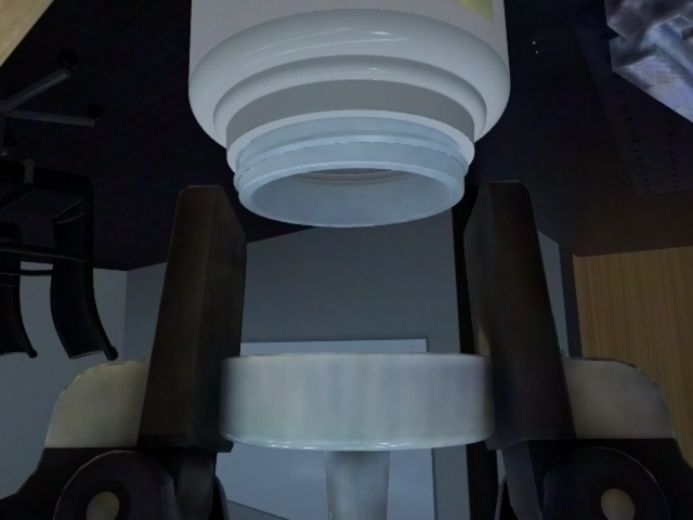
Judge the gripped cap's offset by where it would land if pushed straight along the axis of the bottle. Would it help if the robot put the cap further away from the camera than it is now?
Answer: No
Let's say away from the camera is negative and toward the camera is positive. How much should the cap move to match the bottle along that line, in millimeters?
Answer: +3.7 mm
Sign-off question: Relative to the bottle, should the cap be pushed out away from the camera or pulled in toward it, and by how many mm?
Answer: In toward the camera, 3.7 mm
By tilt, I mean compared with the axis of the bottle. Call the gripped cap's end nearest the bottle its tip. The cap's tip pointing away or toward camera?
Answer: away
